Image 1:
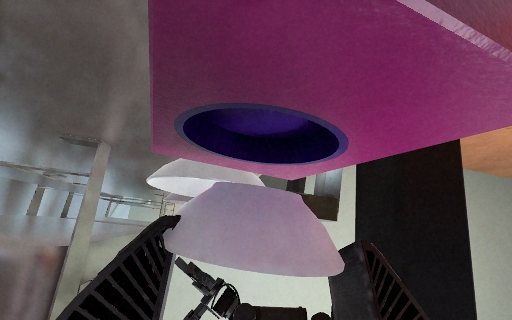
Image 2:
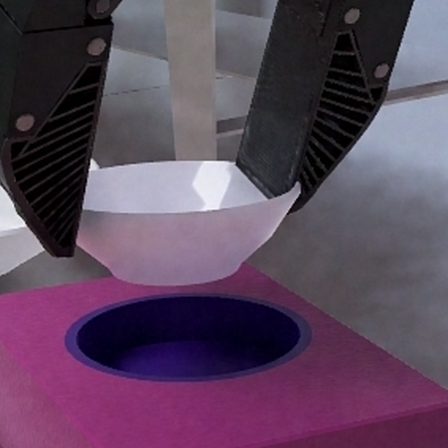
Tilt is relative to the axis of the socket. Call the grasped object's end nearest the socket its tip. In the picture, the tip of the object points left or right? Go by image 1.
right
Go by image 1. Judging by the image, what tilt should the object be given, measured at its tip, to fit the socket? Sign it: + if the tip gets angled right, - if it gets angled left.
-1.9°
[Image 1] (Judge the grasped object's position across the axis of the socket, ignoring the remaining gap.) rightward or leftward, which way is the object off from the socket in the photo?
rightward
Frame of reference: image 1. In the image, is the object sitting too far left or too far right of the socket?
Right
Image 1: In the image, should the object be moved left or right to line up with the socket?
Left
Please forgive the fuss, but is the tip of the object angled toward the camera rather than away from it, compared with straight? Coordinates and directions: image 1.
Yes
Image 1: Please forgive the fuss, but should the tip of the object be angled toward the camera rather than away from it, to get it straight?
No
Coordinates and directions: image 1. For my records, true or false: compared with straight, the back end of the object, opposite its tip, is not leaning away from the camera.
False
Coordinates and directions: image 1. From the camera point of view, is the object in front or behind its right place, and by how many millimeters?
Behind, 3.0 mm
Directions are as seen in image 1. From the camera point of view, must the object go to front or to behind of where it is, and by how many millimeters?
To front, 3.0 mm
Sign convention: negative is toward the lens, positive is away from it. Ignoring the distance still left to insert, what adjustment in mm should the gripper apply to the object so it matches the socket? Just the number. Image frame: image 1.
-3.0
